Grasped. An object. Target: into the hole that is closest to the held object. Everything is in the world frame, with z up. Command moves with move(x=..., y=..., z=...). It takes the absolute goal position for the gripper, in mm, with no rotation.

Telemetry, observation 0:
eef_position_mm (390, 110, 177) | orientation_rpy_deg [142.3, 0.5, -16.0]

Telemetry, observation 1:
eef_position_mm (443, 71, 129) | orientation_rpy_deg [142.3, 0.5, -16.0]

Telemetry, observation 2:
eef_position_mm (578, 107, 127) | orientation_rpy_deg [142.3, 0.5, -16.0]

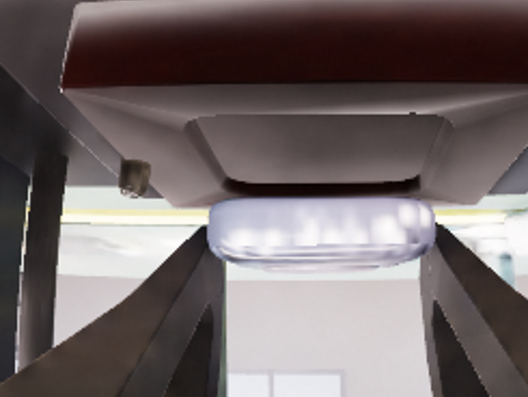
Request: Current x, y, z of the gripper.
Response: (578, 107, 127)

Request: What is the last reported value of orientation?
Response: [142.3, 0.5, -16.0]
